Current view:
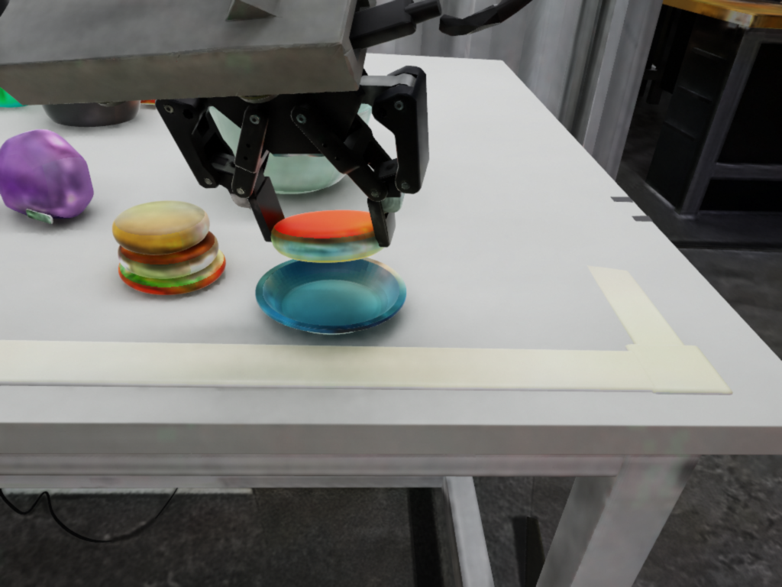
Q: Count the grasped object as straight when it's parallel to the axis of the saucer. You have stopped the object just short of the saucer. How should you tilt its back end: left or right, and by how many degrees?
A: Right, 4°
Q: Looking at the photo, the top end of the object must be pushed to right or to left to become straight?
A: right
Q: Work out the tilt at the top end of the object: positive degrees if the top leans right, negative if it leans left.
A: -4°
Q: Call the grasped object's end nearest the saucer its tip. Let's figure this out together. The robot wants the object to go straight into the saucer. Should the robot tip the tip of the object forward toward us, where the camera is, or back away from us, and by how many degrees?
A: Back away from us, 13 degrees.
